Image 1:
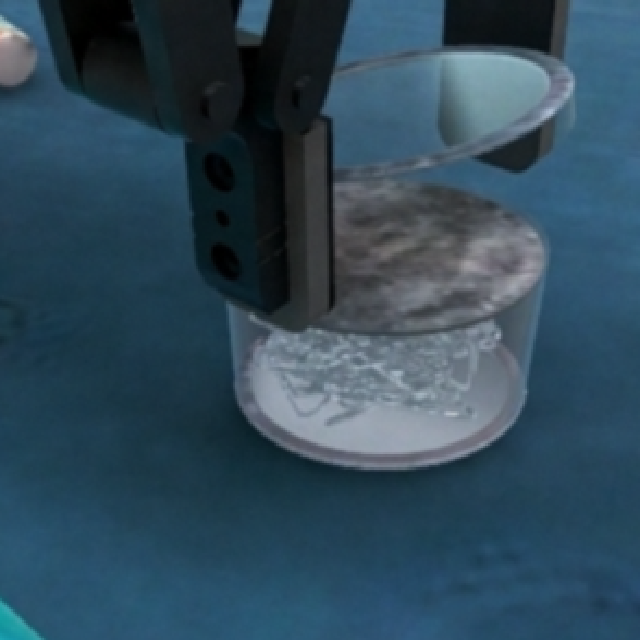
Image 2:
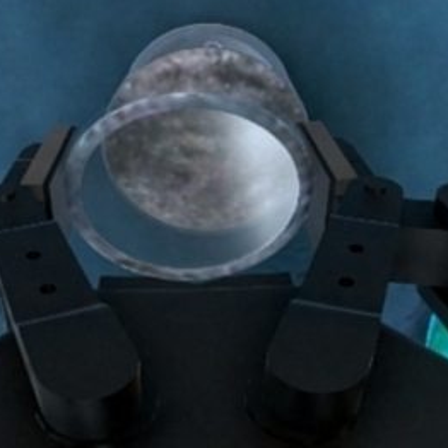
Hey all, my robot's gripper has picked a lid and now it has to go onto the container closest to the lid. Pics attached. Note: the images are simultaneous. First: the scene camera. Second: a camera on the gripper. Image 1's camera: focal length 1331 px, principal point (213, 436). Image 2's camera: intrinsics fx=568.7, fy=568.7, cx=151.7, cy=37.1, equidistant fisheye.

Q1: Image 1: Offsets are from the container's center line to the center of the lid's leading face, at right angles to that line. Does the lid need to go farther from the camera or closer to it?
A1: Closer to the camera, by 3.6 mm.

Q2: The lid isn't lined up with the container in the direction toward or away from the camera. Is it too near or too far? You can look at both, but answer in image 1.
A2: Too far

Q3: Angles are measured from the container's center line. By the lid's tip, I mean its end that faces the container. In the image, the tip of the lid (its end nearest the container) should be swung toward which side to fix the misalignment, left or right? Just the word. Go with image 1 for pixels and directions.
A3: left

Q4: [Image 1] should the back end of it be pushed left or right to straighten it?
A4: right

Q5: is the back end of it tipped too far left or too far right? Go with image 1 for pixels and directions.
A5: left

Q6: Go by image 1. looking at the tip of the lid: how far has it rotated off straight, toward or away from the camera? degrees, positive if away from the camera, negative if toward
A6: -4°

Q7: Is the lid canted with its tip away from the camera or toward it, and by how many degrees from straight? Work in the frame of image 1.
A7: Tip toward the camera, 4°

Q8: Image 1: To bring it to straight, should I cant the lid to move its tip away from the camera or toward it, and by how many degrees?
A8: Tip away from the camera, 4°

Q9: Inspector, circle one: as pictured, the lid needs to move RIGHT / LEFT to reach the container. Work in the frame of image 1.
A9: Left

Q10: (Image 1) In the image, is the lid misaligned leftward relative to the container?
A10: No

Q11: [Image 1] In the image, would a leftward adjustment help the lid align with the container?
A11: Yes
